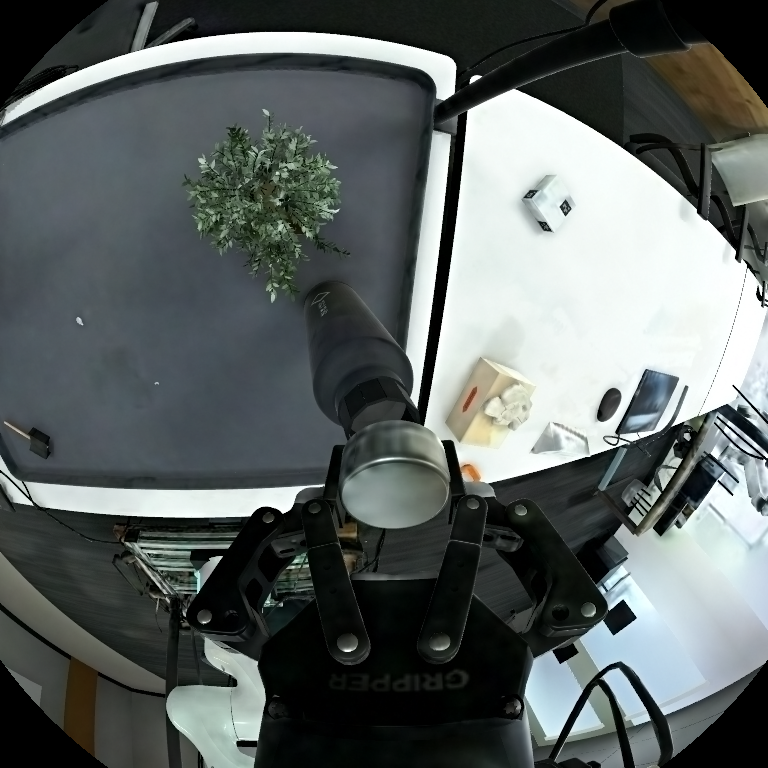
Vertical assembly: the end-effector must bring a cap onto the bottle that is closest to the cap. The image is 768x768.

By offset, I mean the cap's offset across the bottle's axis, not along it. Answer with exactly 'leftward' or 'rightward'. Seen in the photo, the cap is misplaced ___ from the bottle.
leftward
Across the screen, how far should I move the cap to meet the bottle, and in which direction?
1.8 mm to the right
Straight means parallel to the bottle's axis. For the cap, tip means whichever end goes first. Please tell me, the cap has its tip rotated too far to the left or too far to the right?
Too far to the right.
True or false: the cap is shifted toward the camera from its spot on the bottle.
True
